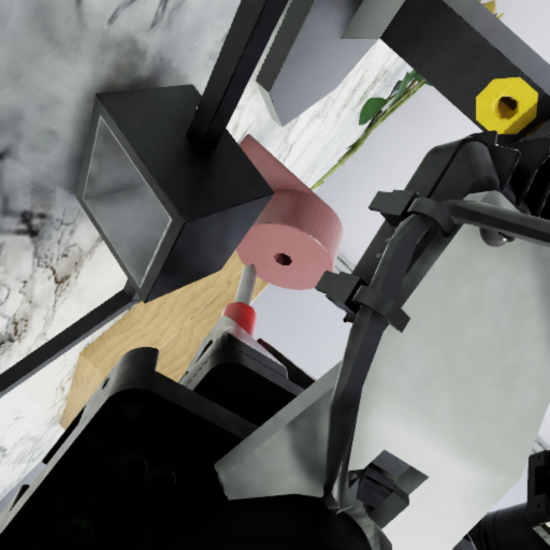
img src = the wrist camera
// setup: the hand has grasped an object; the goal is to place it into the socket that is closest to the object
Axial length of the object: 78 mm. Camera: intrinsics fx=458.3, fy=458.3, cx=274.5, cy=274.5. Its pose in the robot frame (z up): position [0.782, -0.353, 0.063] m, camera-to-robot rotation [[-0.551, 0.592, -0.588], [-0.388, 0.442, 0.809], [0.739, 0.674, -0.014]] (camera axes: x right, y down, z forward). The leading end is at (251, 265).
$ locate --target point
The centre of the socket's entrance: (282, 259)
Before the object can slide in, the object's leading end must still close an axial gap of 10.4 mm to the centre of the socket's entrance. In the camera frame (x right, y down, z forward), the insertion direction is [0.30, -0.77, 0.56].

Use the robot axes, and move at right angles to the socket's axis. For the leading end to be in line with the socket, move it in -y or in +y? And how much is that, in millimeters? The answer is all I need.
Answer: -y, 3.9 mm
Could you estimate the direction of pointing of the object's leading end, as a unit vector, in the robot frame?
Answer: [-0.88, 0.31, -0.35]
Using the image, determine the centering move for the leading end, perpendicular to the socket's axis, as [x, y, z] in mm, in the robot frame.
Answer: [-4.2, -3.9, 13.0]
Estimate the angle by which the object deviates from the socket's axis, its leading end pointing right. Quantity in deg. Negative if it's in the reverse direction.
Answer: -7
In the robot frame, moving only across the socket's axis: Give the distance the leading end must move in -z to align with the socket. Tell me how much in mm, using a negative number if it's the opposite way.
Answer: -13.0
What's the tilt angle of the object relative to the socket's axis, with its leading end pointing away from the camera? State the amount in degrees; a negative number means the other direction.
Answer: 17
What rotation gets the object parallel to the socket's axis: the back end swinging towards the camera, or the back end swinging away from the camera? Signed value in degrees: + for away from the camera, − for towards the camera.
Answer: 17
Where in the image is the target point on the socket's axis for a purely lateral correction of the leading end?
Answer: (277, 274)
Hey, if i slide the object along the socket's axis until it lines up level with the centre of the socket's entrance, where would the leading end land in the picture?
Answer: (257, 250)
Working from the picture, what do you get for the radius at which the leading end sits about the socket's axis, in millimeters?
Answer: 14.1 mm
